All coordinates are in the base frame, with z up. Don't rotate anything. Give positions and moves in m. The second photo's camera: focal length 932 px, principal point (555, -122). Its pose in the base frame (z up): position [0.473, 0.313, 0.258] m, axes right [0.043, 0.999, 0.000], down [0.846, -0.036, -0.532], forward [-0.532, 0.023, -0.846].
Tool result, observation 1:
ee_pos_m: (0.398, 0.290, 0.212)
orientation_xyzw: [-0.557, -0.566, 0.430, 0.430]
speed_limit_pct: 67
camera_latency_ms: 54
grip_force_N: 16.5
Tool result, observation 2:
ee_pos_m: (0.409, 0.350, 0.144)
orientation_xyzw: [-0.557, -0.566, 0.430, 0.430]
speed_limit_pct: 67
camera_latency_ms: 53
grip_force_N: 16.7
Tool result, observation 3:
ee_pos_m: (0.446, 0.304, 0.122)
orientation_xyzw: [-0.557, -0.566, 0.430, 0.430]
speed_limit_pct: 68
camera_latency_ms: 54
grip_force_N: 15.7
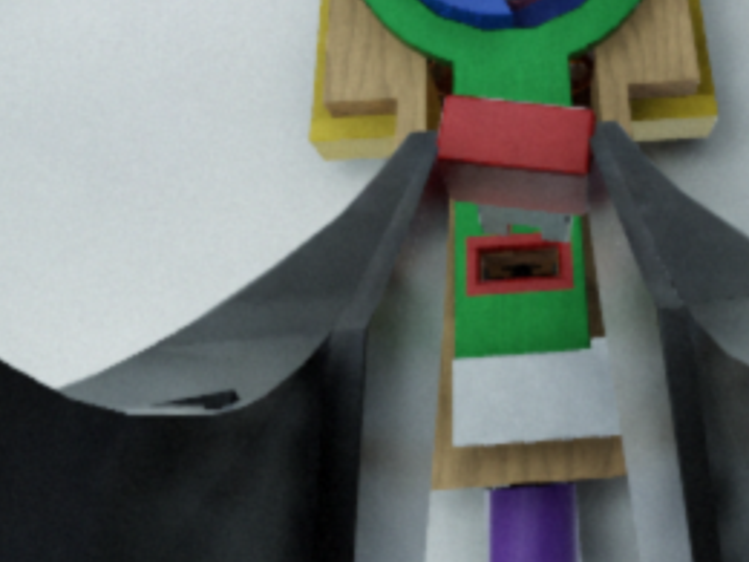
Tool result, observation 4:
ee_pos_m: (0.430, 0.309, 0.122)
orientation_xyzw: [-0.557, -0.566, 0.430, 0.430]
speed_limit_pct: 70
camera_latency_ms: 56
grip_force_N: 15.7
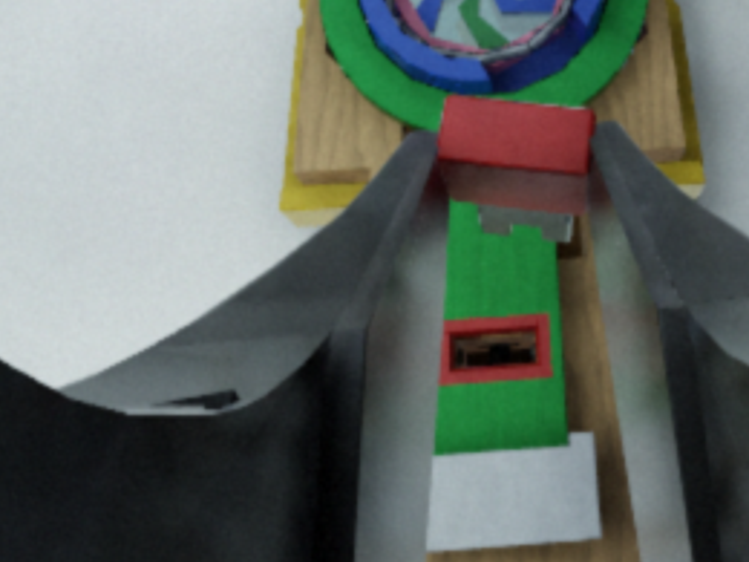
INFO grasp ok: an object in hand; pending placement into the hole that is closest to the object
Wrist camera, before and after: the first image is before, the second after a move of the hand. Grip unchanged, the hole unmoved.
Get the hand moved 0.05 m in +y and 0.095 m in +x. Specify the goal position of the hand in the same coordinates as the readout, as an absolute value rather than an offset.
(0.525, 0.359, 0.122)

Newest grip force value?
15.7 N
